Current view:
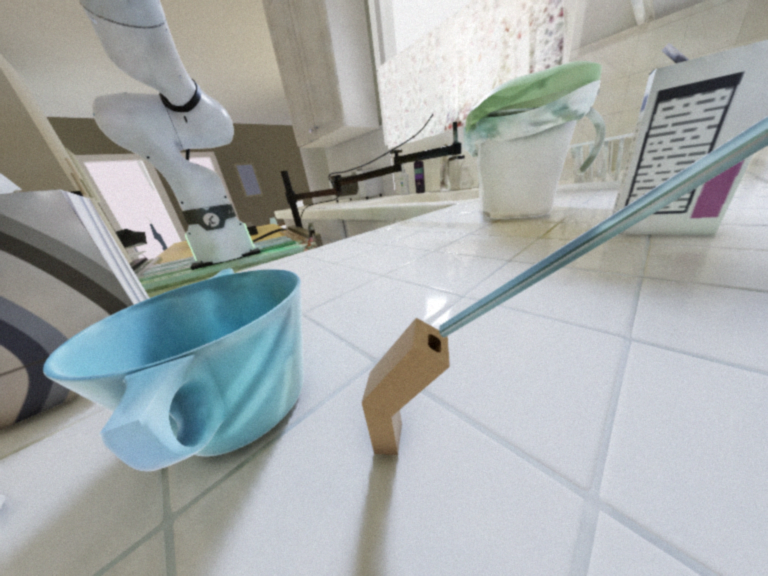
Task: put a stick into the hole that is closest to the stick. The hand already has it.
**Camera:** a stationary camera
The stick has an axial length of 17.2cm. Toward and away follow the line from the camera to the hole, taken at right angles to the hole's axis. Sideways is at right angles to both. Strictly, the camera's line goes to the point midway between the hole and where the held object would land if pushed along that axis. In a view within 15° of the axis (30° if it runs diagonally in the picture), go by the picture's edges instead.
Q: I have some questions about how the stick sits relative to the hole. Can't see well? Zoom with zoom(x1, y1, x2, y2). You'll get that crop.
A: zoom(410, 240, 540, 370)
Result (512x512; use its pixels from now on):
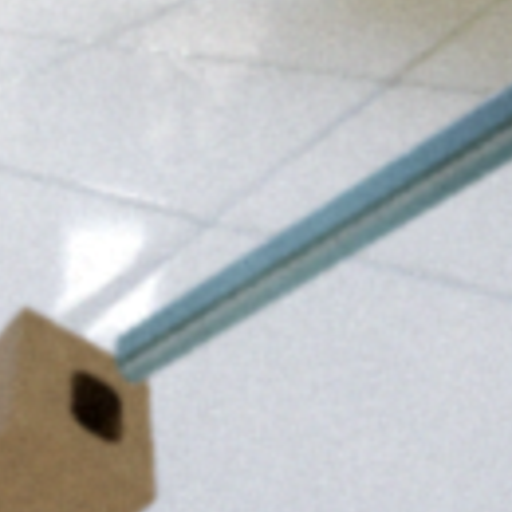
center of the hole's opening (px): (97, 406)
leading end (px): (127, 359)
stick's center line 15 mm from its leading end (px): (290, 258)
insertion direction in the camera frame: [-0.47, 0.70, 0.53]
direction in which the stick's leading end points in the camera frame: [-0.63, 0.57, 0.53]
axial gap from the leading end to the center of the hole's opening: 7.0 mm
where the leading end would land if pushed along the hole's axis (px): (75, 411)

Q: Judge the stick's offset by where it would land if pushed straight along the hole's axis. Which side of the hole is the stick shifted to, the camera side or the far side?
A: The camera side, 2.7 mm.

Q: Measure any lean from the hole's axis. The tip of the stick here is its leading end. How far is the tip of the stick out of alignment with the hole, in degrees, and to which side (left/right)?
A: 12 degrees, left

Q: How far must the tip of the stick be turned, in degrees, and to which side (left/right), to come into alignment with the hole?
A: 12 degrees, right

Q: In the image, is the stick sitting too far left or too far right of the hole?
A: Left

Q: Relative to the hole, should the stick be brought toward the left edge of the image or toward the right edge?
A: It should be brought toward the right edge.
